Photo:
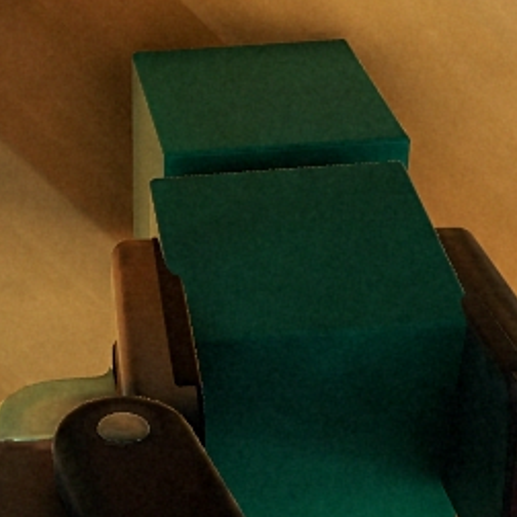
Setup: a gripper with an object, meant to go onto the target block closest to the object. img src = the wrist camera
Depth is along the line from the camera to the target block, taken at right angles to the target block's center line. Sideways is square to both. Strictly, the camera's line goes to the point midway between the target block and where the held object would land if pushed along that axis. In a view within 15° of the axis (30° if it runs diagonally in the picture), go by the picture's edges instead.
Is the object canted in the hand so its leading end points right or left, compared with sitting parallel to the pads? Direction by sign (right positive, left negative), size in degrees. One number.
0

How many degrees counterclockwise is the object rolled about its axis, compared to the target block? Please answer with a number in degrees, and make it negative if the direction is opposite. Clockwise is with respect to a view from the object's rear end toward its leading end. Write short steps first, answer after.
Across its leading end, its midline runs from (150, 278) to (395, 260)
Matched to the target block, that would run from (150, 274) to (394, 264)
So it's rolled about 2° counterclockwise
Answer: 2

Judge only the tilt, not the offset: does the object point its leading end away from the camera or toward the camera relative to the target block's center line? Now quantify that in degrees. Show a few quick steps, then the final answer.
If it were straight, the object would be seen about 35° from end-on
It's seen about 39° from end-on
Its rear end leans 39 - 35 = 4° away from the camera, so its leading end points toward the camera
Answer: Toward, 4°

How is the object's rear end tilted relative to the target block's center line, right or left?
Left

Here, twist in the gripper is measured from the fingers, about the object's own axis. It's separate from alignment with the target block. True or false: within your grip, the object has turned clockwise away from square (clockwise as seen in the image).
False

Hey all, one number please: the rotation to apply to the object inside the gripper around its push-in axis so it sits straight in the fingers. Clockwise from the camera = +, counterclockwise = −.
2°

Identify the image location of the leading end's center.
(272, 269)

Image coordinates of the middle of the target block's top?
(284, 251)

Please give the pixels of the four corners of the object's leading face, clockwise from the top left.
(148, 176), (403, 157), (387, 355), (152, 372)

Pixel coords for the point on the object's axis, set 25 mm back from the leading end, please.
(316, 415)

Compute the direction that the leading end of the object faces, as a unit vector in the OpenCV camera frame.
[-0.04, -0.49, 0.87]

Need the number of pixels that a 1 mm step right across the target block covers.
8.3

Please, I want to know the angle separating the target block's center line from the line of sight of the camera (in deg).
35°

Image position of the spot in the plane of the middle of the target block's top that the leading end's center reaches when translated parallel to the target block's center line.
(266, 253)

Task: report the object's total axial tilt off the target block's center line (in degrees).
5°
